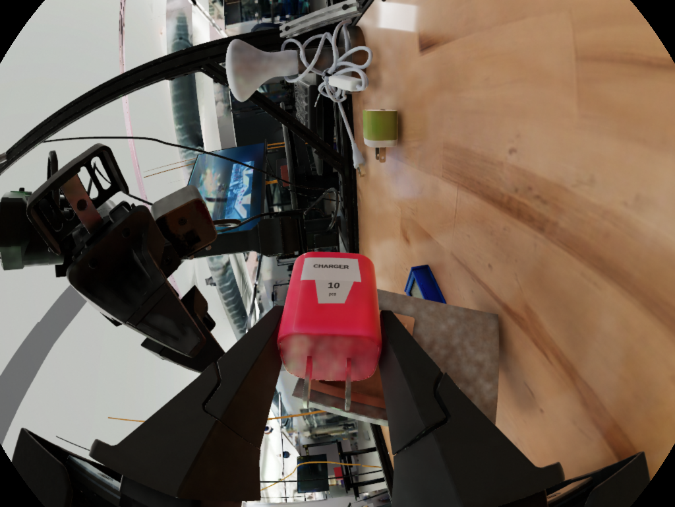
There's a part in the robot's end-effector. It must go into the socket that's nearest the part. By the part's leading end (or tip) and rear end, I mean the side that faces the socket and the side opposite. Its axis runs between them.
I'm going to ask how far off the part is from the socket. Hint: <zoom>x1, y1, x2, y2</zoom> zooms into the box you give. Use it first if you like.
<zoom>210, 210, 490, 490</zoom>
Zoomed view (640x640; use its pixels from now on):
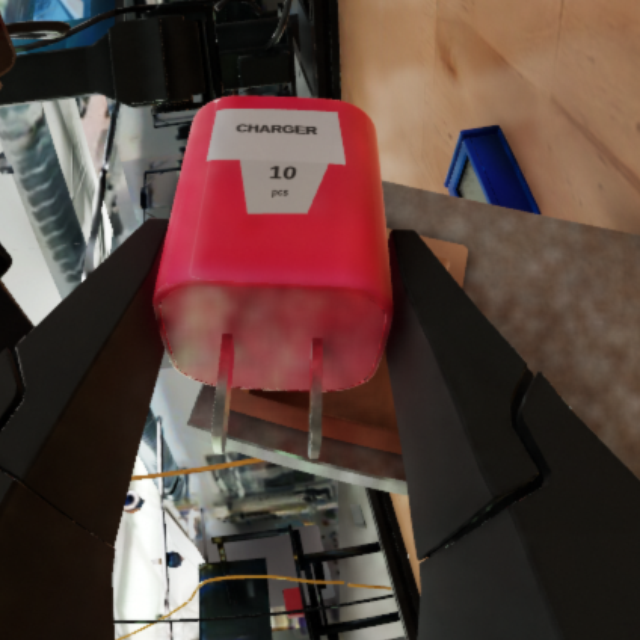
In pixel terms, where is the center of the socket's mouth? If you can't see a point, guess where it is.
(352, 324)
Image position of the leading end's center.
(278, 299)
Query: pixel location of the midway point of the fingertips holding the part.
(281, 240)
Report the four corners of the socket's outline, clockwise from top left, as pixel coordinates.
(297, 223), (450, 259), (414, 435), (240, 391)
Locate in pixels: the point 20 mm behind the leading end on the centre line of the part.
(278, 232)
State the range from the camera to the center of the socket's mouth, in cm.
12.4 cm
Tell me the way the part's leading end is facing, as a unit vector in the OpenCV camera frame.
[-0.01, 0.78, 0.62]
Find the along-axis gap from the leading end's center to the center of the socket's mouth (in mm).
10.0 mm
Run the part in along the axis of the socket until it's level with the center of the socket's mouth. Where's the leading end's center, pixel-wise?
(280, 318)
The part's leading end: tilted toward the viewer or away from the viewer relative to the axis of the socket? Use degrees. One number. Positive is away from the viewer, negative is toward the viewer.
-11
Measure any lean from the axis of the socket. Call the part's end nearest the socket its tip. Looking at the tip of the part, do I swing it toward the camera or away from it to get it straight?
Away
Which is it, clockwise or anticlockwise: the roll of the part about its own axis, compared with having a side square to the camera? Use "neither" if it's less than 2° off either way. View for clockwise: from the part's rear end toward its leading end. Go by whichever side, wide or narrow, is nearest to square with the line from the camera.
Clockwise
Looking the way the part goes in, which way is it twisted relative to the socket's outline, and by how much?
Counterclockwise, 15°
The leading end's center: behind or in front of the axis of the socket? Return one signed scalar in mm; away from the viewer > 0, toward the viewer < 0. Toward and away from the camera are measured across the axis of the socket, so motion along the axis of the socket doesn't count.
+0.1
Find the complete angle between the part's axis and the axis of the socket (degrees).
11°
